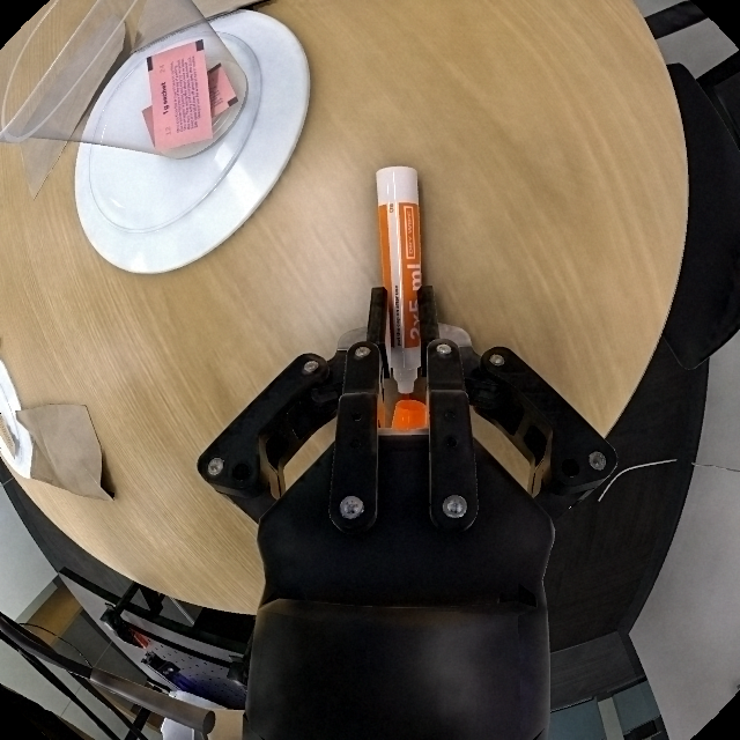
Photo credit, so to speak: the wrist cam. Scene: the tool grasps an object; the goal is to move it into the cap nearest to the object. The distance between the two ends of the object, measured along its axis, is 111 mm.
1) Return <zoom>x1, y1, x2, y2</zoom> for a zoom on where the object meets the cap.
<zoom>350, 330, 470, 450</zoom>
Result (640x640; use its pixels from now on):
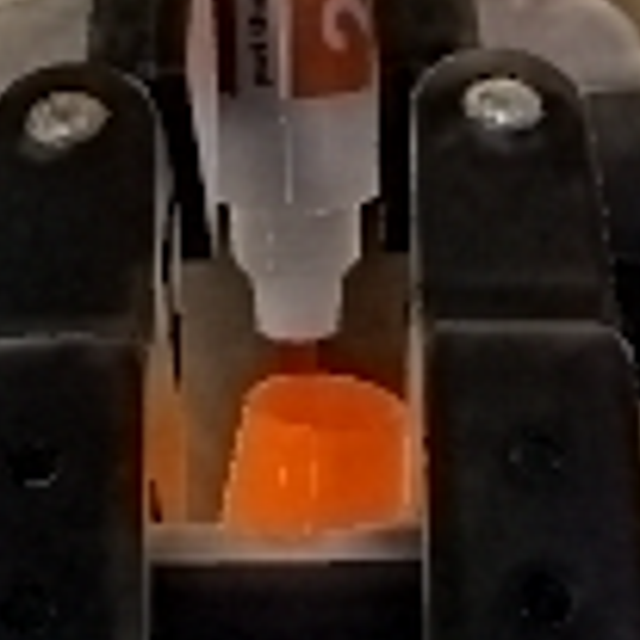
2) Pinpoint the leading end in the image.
(299, 383)
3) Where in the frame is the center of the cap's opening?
(327, 402)
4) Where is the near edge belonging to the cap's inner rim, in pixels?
(325, 430)
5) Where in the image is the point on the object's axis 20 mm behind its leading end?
(294, 177)
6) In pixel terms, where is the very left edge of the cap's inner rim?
(258, 395)
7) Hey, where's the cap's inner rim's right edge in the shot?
(396, 409)
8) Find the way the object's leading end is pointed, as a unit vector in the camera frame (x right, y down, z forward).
[0.05, 0.96, 0.29]
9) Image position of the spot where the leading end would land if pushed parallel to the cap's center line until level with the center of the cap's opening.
(297, 399)
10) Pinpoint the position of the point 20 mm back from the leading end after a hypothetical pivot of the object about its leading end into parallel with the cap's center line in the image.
(319, 178)
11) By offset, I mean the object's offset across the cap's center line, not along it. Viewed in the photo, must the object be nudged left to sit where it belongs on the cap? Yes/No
No
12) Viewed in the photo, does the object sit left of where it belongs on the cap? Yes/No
Yes
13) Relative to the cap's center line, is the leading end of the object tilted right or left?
Right
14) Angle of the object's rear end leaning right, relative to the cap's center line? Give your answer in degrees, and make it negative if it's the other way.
-6
